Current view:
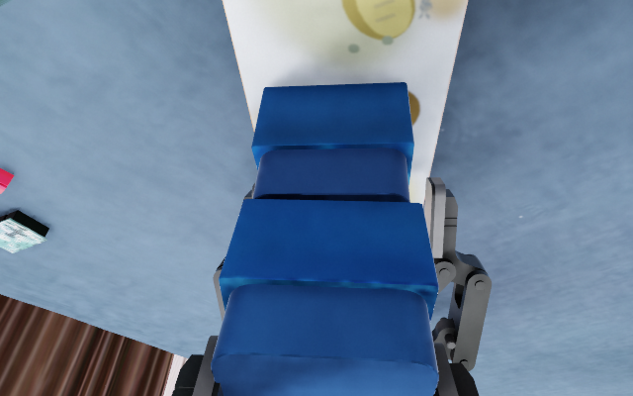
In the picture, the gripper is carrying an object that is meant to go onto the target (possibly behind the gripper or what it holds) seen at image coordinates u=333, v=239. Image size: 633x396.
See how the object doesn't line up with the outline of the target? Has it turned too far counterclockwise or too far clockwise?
clockwise
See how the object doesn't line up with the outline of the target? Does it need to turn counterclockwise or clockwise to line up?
counterclockwise
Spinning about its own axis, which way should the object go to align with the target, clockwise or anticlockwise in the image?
It should go anticlockwise.
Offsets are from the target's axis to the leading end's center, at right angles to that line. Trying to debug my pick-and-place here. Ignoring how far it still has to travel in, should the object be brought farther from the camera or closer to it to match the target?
Closer
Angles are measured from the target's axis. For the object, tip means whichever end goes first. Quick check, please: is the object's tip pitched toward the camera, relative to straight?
No
